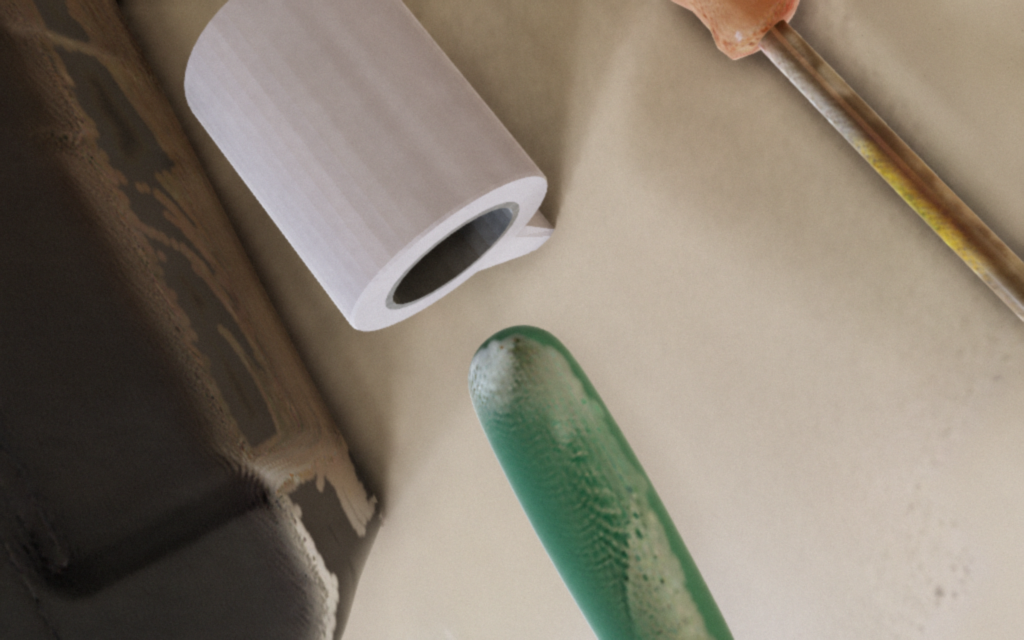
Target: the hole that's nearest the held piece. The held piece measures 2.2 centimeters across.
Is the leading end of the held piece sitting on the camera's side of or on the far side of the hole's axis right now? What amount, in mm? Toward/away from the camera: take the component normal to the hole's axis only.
15 mm to the far side
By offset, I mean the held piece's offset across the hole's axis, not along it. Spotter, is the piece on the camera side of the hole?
No
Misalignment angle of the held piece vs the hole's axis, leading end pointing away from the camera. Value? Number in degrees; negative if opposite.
+7.7
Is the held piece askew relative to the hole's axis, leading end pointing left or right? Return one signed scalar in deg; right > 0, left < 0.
+7.6
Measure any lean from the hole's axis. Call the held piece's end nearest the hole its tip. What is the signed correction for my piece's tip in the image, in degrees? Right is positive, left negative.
-7.6°
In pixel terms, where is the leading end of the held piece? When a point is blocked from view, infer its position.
(496, 334)
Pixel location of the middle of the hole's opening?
(453, 257)
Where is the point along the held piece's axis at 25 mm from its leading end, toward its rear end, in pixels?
(564, 452)
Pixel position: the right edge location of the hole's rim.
(512, 211)
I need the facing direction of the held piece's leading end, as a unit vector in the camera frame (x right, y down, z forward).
[-0.48, -0.83, 0.27]
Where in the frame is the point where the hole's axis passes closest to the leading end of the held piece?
(499, 316)
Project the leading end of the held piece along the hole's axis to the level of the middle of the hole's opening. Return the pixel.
(455, 281)
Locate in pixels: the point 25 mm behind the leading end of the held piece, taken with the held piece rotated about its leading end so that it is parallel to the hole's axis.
(580, 441)
